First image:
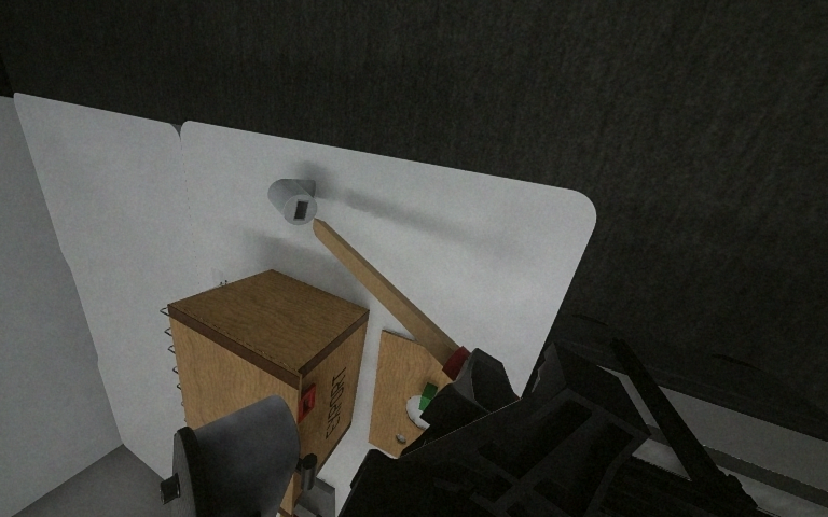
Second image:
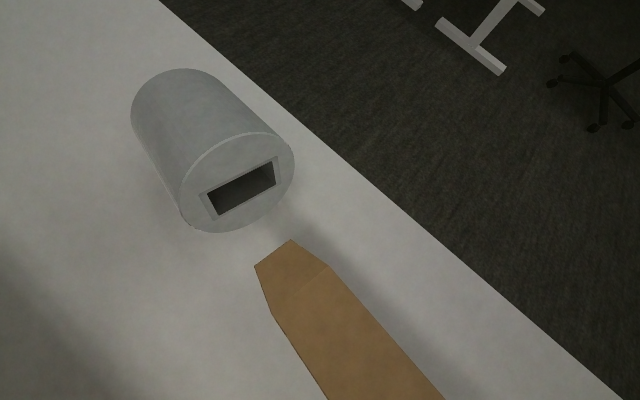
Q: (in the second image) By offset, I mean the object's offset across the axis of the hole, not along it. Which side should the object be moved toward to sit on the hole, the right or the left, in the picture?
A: right
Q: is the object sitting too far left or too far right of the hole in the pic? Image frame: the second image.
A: too far left
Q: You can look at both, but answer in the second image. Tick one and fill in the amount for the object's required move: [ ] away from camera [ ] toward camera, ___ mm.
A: Toward camera, 5 mm
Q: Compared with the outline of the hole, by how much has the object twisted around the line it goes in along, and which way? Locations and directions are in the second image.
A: Anticlockwise, 5°.
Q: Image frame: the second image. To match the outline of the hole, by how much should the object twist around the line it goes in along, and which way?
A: Clockwise, 5°.
